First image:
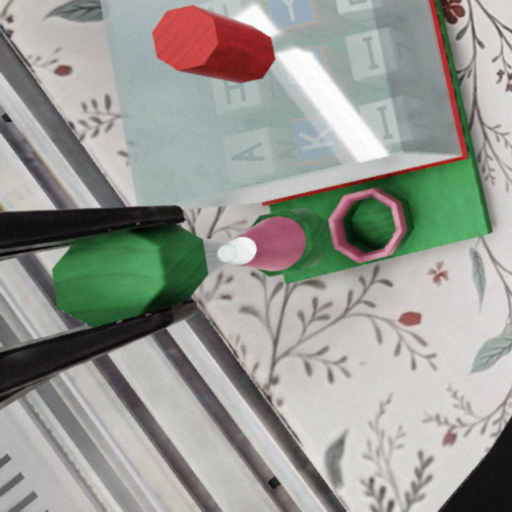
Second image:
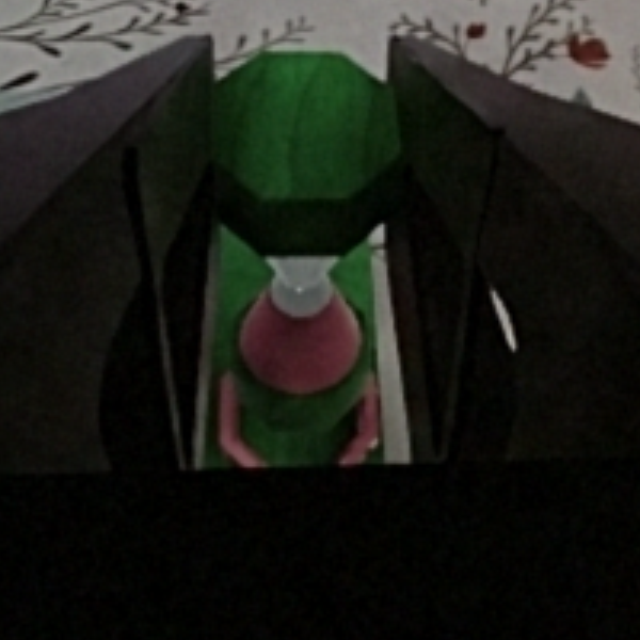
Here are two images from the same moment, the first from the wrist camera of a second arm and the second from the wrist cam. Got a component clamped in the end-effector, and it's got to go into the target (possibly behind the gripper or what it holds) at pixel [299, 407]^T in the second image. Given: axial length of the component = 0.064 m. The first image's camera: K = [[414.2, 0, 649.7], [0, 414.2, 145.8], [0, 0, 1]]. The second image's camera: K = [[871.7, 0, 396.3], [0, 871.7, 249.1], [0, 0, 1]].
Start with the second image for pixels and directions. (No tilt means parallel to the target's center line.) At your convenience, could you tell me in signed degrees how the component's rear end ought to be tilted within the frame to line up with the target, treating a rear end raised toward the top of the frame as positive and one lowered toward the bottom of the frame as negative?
-8°

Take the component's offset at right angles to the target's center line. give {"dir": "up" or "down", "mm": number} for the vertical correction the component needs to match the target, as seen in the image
{"dir": "up", "mm": 2.3}

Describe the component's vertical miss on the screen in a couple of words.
Too far down

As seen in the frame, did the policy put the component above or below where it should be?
Below
